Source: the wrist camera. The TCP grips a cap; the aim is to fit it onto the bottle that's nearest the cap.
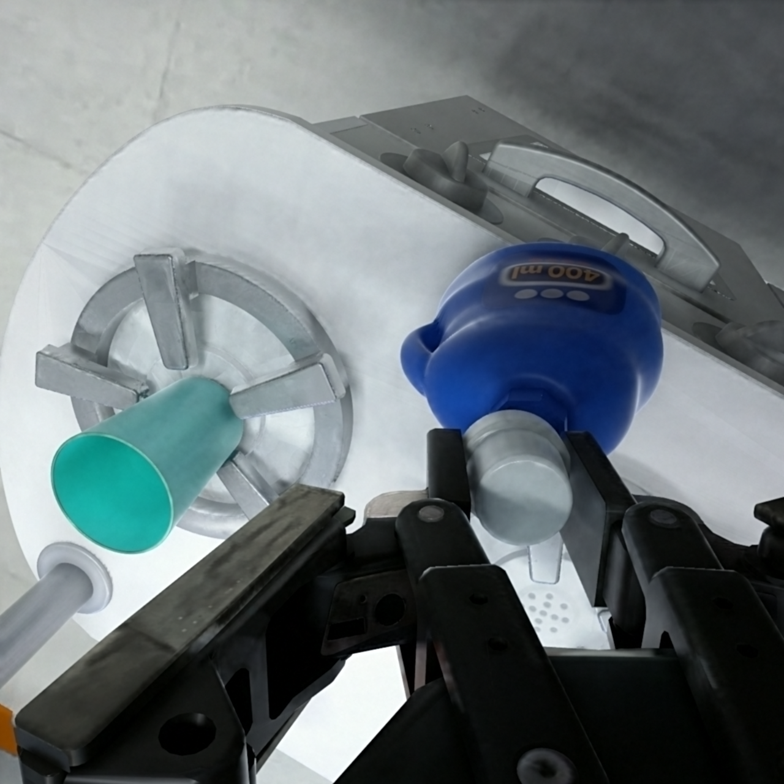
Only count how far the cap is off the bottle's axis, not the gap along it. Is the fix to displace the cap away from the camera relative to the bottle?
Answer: No

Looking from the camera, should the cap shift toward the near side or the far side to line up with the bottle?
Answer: Near side

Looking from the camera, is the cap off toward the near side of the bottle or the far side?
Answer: Far side

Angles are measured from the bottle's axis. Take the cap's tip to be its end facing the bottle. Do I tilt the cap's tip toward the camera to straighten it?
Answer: Yes.

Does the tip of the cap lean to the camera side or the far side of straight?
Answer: It leans to the far side, by 11.7°.

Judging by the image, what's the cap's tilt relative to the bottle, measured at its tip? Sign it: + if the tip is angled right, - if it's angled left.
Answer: -11.3°

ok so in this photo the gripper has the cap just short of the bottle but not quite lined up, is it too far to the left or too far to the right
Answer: too far to the left

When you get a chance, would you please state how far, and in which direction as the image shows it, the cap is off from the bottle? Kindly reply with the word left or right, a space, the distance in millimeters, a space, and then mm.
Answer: left 2 mm
